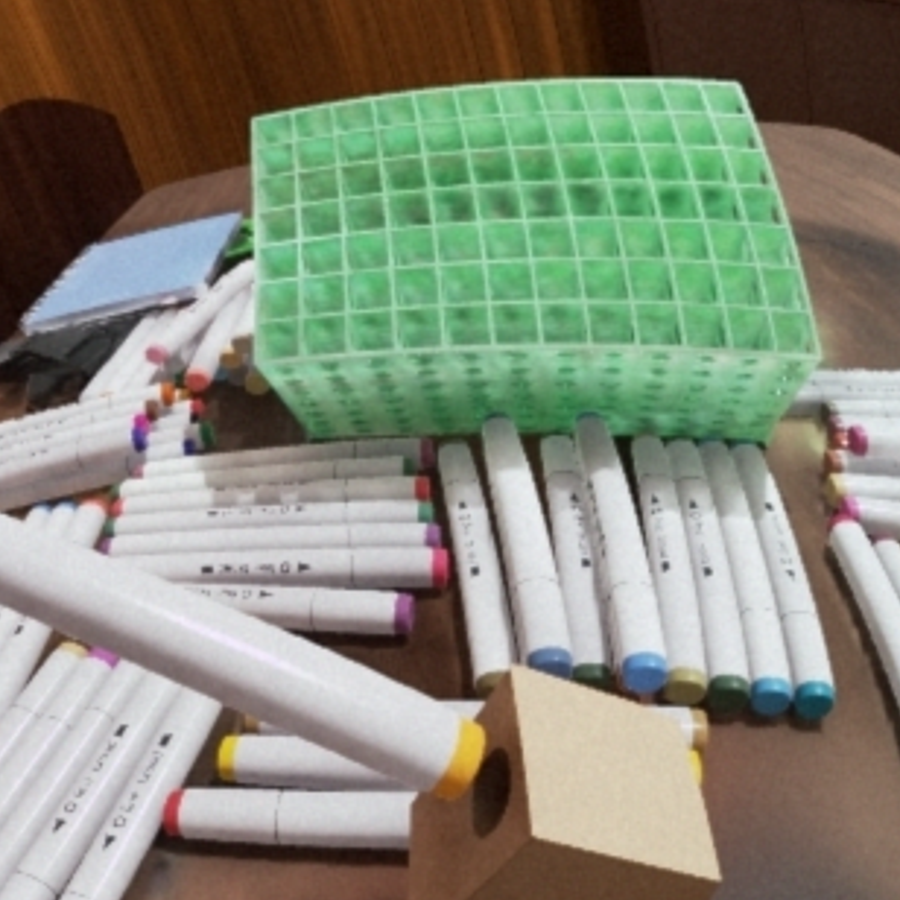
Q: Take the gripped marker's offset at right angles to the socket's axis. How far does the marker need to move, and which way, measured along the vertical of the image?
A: 3.8 mm toward the bottom
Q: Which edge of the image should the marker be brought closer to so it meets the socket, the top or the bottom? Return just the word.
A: bottom
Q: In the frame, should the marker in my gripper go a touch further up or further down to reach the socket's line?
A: down
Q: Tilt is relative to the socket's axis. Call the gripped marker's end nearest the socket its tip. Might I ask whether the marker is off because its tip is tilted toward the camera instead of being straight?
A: Yes
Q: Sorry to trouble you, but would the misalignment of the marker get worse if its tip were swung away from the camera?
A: No
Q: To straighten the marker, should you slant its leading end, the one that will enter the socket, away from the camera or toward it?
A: away
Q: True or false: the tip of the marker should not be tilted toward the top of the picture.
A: False
